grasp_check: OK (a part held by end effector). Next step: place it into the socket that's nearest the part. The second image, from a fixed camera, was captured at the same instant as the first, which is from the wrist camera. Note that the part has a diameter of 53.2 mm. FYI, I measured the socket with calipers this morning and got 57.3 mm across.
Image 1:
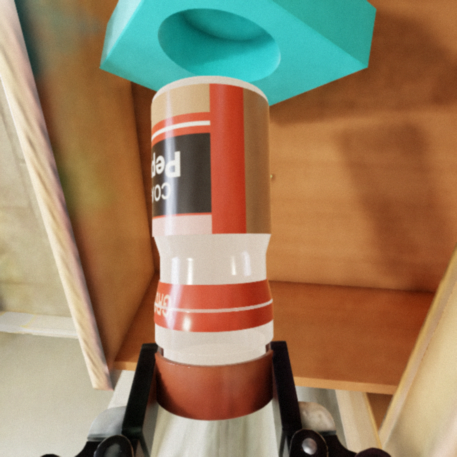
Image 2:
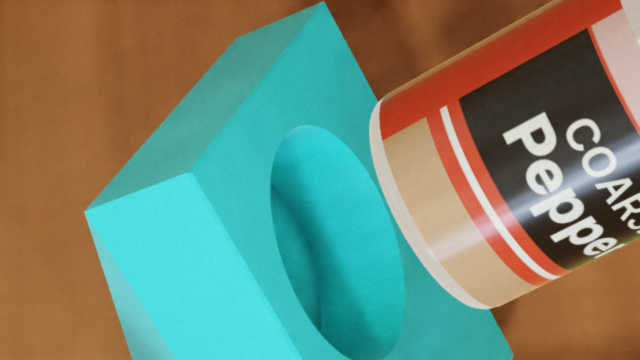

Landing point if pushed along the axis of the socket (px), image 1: [219, 49]
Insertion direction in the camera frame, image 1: [0.16, -0.99, 0.04]
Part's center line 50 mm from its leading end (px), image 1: [212, 209]
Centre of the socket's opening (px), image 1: [219, 52]
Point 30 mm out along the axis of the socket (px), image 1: [209, 114]
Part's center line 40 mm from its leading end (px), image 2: [586, 124]
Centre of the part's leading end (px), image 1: [210, 101]
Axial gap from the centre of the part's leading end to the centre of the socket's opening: 25 mm
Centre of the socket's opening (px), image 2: [341, 242]
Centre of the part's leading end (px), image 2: [428, 207]
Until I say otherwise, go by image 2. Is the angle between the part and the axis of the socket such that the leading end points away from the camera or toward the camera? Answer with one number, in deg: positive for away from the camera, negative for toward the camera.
-5
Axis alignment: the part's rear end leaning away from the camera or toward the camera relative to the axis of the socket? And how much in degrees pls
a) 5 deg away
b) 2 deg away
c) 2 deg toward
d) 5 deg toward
a
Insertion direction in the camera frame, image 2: [-0.83, 0.30, 0.47]
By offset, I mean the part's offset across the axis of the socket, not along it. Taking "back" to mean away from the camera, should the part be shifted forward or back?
back
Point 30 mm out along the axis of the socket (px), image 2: [454, 205]
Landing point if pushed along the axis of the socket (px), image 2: [335, 238]
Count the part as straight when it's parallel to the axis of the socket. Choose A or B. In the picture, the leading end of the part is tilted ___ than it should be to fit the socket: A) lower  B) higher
A
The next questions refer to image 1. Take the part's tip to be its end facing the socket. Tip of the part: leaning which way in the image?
Left
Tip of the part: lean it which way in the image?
Right
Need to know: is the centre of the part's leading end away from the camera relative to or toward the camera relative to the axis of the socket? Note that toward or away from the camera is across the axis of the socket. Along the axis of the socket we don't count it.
Toward
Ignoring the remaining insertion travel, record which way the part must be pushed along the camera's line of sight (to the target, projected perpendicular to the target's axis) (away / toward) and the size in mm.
Away, 2 mm
